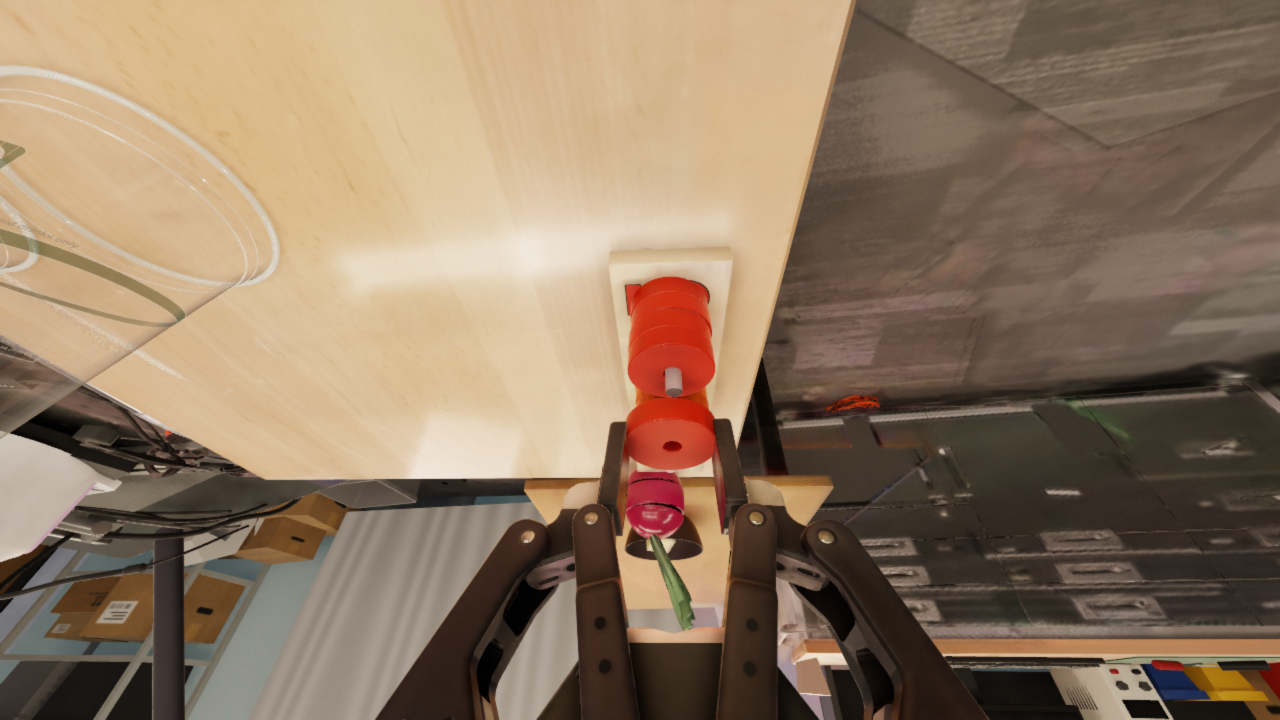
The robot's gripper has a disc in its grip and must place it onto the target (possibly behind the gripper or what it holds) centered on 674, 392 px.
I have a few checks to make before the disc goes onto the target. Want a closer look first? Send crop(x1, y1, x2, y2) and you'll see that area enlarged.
crop(600, 350, 750, 500)
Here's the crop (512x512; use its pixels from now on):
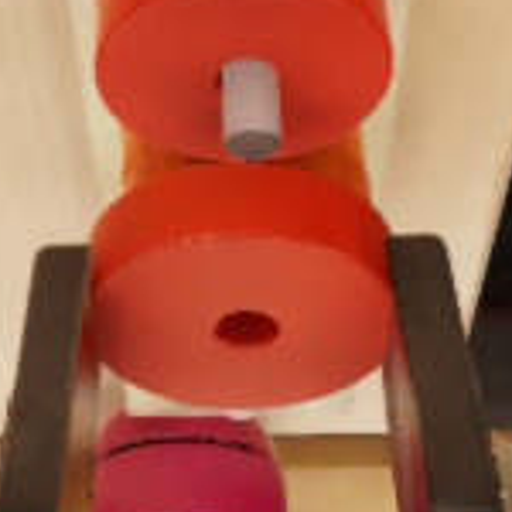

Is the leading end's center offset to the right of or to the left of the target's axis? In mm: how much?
Left, 2.1 mm

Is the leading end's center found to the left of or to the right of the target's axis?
Left

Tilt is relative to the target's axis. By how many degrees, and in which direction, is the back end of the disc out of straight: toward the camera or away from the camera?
4°, toward the camera

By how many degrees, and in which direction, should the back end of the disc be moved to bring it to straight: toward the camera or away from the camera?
4°, away from the camera

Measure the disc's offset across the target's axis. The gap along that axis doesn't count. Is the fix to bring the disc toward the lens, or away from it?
Toward the lens, 9.8 mm.

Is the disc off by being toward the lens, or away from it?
Away from the lens, 9.8 mm.
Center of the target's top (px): (253, 146)
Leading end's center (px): (240, 256)
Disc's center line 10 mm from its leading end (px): (241, 328)
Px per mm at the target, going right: 8.4
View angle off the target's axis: 55°
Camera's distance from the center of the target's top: 16.7 cm
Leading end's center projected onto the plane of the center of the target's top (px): (237, 192)
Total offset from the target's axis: 10.0 mm
